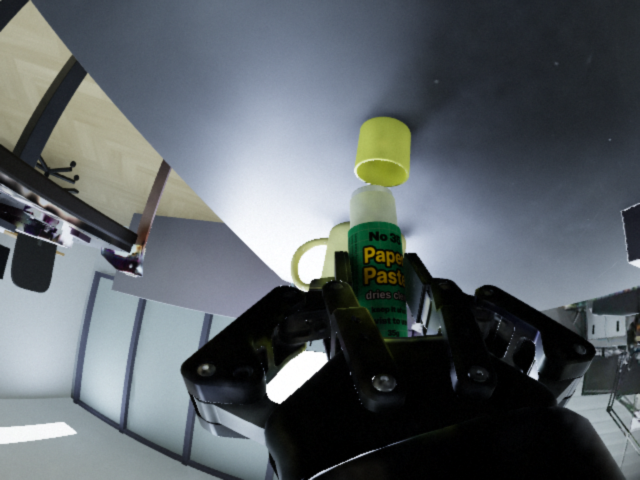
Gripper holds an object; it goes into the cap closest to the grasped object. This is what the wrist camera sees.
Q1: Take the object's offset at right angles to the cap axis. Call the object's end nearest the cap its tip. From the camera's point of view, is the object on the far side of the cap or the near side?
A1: The far side
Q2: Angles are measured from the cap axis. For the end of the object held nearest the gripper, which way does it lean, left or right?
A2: right
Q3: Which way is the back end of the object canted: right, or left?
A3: It's canted right.
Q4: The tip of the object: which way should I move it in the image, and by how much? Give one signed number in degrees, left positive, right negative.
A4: -9°
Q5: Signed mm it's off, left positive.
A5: 4.2 mm
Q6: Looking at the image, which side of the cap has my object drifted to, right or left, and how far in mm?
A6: Left, 4.2 mm
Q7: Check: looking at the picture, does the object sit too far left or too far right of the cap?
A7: Too far left
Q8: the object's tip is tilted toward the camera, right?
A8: no
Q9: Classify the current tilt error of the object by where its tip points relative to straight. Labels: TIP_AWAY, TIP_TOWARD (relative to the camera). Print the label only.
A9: TIP_AWAY
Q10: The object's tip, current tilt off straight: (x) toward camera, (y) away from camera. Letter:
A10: y
